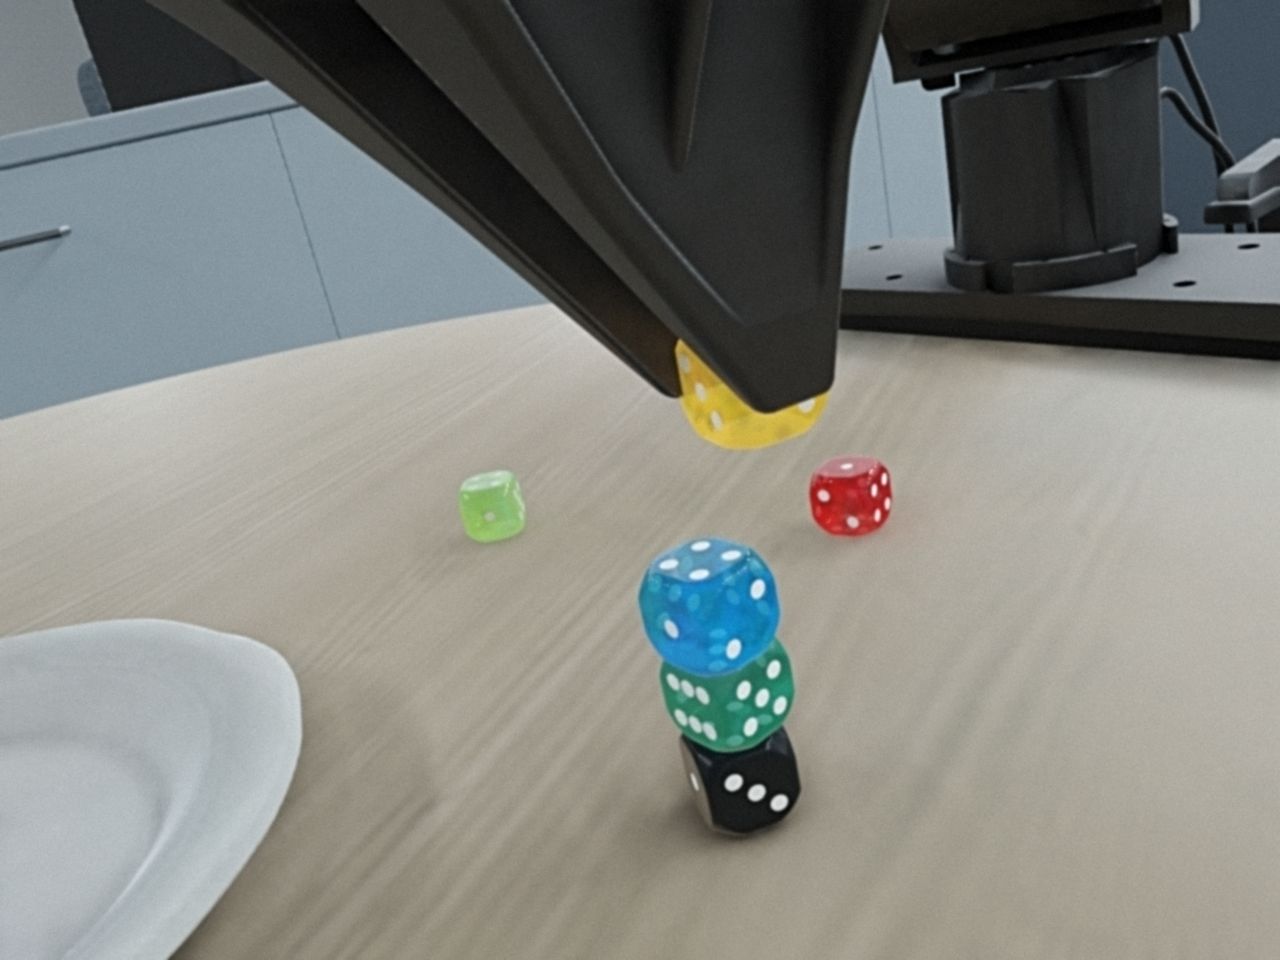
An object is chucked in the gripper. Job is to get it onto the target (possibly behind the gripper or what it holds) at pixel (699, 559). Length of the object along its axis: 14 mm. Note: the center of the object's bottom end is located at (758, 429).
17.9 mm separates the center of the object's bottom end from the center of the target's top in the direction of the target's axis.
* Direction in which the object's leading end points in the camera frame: [0.18, 0.91, 0.36]
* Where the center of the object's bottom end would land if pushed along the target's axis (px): (780, 557)

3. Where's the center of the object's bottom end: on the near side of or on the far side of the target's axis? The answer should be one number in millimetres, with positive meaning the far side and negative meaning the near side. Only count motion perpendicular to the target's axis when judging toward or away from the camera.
-3.8

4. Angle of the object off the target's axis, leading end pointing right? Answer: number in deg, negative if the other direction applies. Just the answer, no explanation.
-1

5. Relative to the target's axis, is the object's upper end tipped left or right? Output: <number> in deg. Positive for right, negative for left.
1
